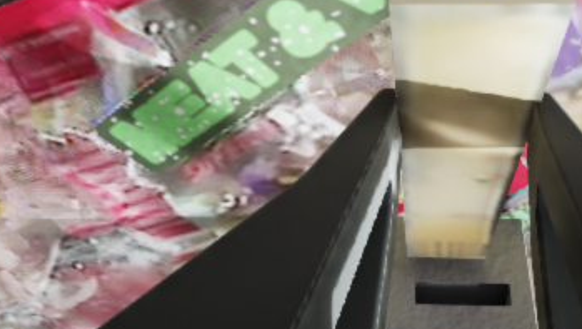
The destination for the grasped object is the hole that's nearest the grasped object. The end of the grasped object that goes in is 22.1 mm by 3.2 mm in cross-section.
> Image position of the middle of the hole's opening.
(462, 293)
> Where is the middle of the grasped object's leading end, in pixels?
(446, 252)
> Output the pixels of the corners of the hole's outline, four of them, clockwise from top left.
(415, 281), (509, 283), (511, 306), (414, 304)
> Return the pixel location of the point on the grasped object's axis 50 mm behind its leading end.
(452, 198)
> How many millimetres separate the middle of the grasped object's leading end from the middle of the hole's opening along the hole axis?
1.7 mm
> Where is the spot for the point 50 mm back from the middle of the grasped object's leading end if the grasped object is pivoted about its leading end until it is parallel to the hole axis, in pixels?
(457, 117)
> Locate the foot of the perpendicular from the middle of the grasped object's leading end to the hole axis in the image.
(463, 289)
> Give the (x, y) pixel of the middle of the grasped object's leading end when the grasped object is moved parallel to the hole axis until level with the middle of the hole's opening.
(445, 256)
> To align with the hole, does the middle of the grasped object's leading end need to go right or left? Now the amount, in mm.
right, 5.6 mm
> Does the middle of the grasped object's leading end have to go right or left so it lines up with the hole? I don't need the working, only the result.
right
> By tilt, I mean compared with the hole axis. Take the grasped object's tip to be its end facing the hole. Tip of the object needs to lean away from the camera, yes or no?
No
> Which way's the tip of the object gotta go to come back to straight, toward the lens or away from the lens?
Toward
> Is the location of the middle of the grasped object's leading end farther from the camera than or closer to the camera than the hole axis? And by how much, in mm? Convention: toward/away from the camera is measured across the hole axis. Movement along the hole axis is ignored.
farther, 11.0 mm
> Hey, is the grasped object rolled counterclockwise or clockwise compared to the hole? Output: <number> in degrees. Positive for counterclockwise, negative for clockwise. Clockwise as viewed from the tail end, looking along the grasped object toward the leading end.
-1
